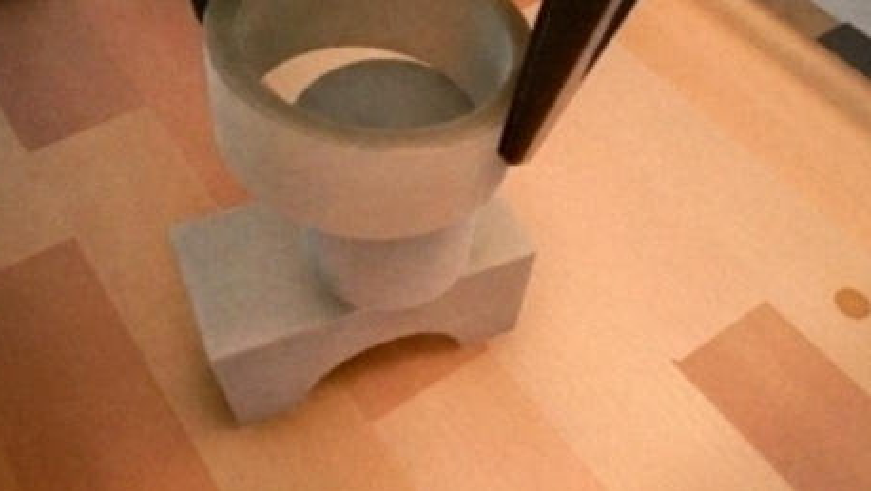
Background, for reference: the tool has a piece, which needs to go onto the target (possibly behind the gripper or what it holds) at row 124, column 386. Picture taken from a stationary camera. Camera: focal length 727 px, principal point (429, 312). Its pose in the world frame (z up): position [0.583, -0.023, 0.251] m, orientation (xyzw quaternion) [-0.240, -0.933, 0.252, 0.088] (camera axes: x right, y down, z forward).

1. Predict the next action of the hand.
Tilt the piece's top 6 degrees left and 2 degrees towards the camera, pivoting on its leading end. Move the piece 2.7 mm right and 3.6 mm away from the camera. Then guide it straight on.
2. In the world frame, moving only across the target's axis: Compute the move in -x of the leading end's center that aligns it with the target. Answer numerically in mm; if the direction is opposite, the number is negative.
4.0
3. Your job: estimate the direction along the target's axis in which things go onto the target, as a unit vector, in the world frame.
[0.00, 0.00, -1.00]
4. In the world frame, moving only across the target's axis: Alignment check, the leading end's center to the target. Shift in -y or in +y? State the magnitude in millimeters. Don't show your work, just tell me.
-y, 2.0 mm
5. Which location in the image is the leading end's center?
(367, 125)
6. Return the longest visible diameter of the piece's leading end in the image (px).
297 px
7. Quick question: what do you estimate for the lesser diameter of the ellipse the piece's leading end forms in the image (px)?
206 px
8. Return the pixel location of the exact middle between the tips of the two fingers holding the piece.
(370, 97)
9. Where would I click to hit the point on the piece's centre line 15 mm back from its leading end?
(376, 31)
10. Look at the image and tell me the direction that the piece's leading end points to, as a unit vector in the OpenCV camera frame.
[-0.15, 0.54, 0.83]
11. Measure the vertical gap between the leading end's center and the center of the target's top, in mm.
3.4 mm
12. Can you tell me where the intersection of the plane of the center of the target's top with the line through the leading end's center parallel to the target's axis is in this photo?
(368, 143)
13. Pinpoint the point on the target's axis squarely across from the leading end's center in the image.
(386, 107)
